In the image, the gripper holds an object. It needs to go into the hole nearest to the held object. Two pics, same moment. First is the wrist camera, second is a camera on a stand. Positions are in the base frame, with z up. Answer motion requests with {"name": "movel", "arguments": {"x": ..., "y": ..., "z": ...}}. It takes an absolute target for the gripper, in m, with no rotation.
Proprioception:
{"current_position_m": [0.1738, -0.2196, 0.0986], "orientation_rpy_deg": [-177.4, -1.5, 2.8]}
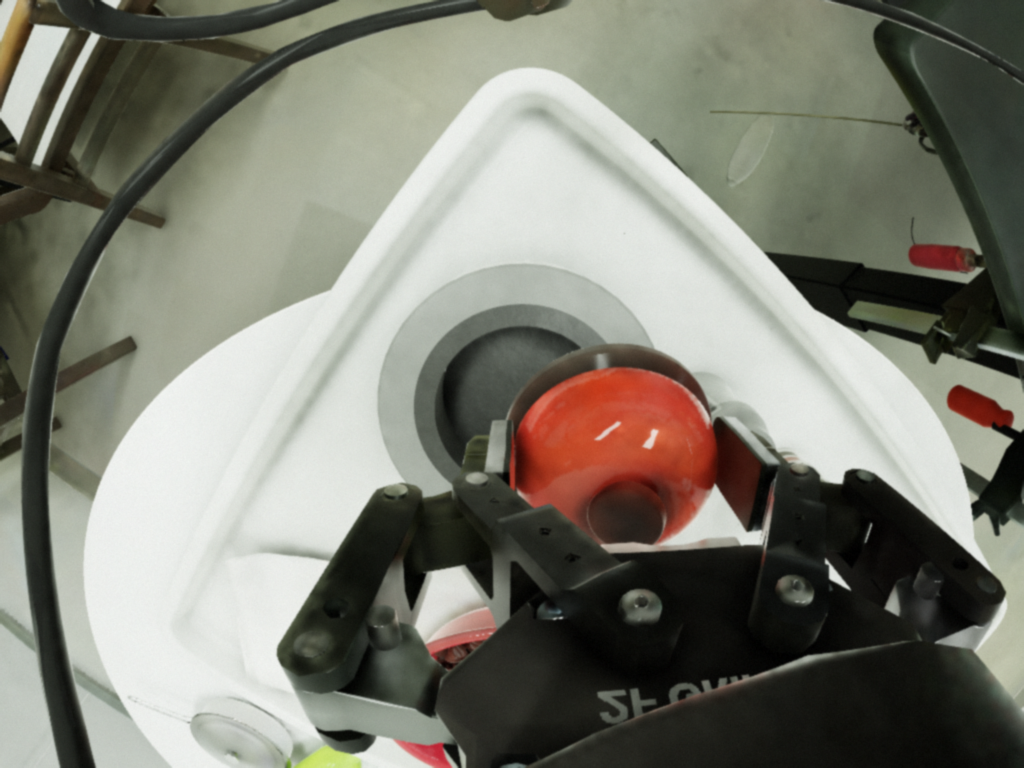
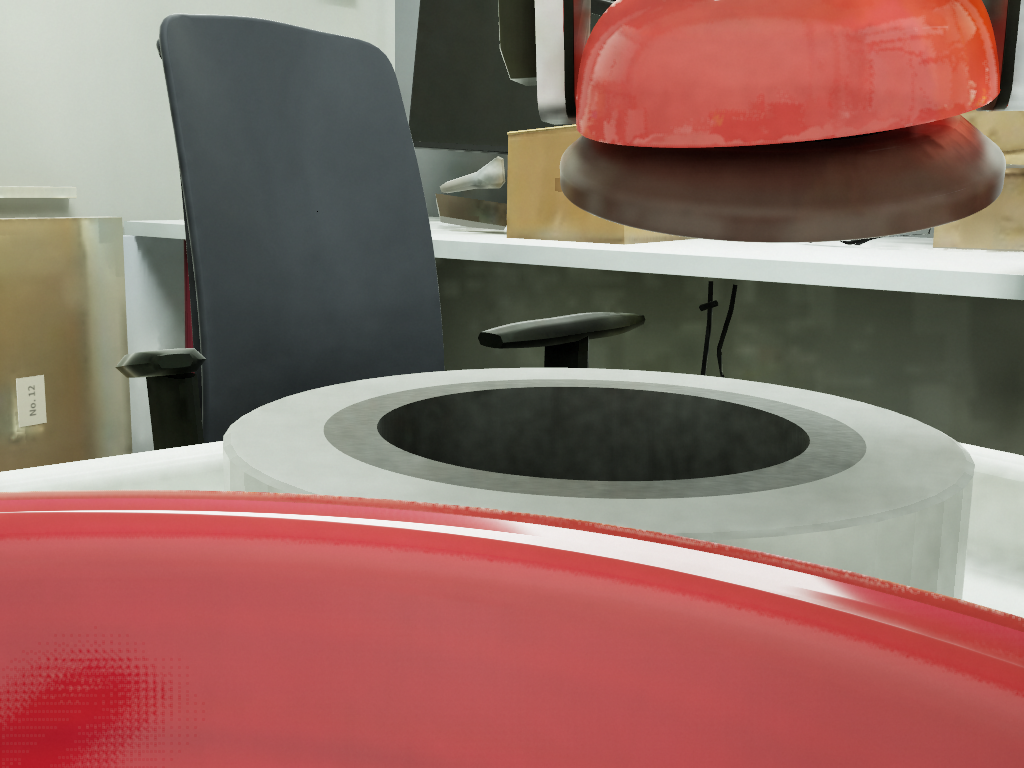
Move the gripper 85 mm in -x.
{"name": "movel", "arguments": {"x": 0.0888, "y": -0.2196, "z": 0.0986}}
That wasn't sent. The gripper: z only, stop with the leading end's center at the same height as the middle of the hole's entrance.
{"name": "movel", "arguments": {"x": 0.1738, "y": -0.2196, "z": 0.0552}}
